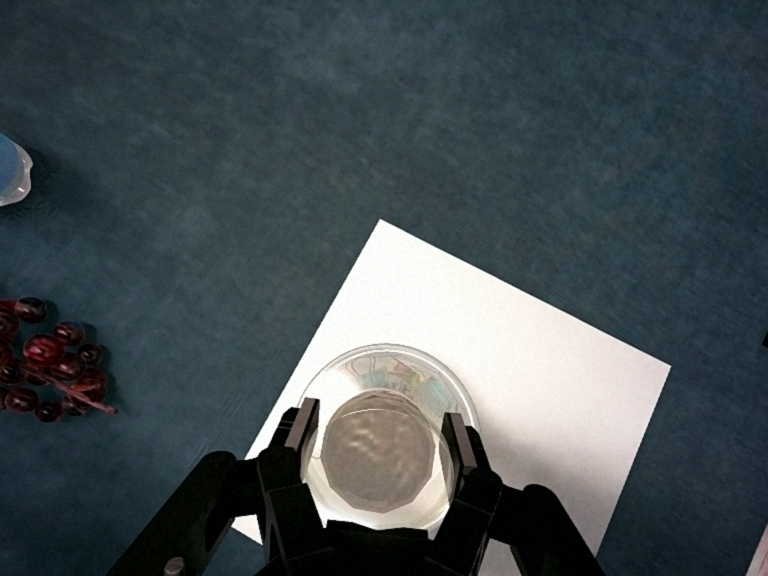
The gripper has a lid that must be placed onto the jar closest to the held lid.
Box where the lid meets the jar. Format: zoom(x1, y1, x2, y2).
zoom(220, 296, 500, 576)
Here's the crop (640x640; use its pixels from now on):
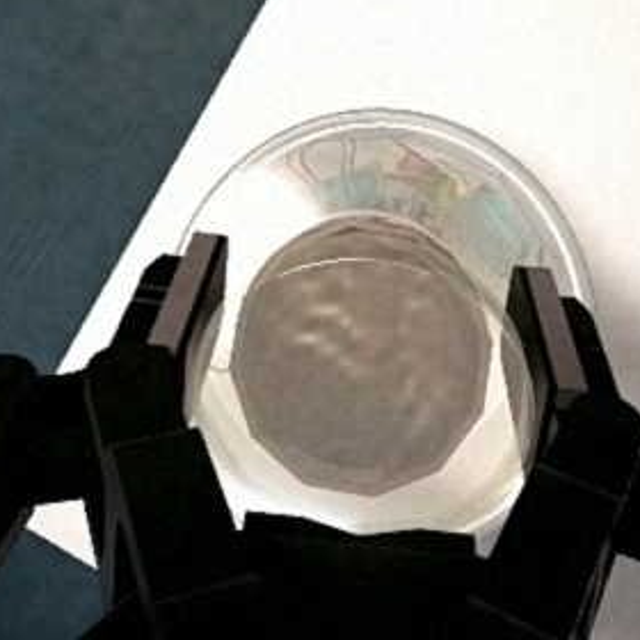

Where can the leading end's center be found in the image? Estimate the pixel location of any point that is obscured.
x=361, y=390

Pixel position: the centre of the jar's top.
x=361, y=354

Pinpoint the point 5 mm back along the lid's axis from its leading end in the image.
x=360, y=407

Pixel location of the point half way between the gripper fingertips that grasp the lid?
x=367, y=294

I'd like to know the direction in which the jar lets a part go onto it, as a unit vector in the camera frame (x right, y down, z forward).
[-0.01, 0.20, 0.98]

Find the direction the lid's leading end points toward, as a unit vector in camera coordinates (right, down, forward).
[0.00, -0.19, 0.98]

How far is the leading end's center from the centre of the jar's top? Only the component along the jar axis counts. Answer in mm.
Hard to tell when looking along the axis: probably 5 to 28 mm. A look from the side would settle it.

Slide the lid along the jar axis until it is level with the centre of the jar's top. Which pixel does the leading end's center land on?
x=361, y=369

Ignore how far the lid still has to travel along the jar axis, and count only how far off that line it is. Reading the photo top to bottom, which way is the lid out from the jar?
Toward the bottom

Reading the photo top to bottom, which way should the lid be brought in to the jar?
Toward the top

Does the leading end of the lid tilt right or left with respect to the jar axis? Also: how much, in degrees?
Right, 1°

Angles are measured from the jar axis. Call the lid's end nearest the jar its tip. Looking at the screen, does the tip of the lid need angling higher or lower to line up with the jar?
Lower

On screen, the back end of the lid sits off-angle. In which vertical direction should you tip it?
Up
